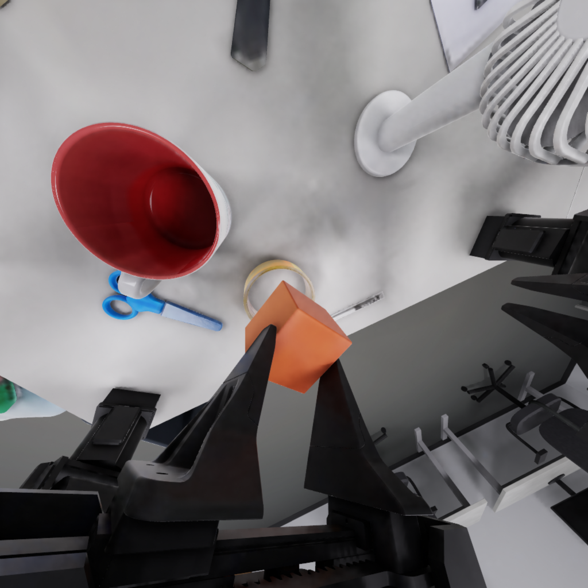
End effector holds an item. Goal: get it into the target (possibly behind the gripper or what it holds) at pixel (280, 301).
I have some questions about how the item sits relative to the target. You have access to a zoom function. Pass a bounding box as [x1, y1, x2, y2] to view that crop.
[180, 200, 390, 410]
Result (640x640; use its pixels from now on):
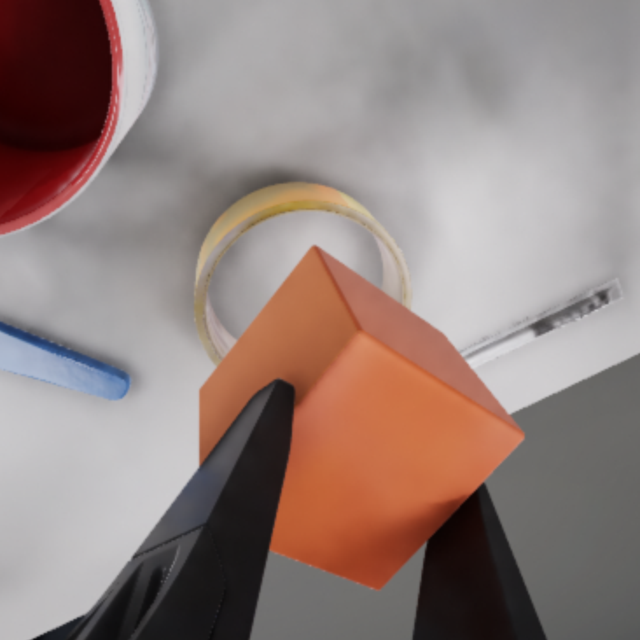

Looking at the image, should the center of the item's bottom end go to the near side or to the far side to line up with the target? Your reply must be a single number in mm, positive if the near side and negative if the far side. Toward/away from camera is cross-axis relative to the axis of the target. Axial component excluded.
-16.1

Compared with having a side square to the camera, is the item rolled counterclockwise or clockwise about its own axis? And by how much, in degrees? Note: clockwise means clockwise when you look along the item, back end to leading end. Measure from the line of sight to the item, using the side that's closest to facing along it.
Counterclockwise, 34°
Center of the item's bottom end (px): [325, 360]
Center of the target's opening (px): [308, 308]
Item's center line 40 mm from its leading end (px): [361, 454]
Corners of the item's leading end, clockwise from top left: [313, 241], [444, 333], [335, 458], [197, 390]
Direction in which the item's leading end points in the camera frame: [-0.24, -0.40, 0.88]
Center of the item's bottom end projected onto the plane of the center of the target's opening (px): [295, 273]
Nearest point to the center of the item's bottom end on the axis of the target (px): [340, 403]
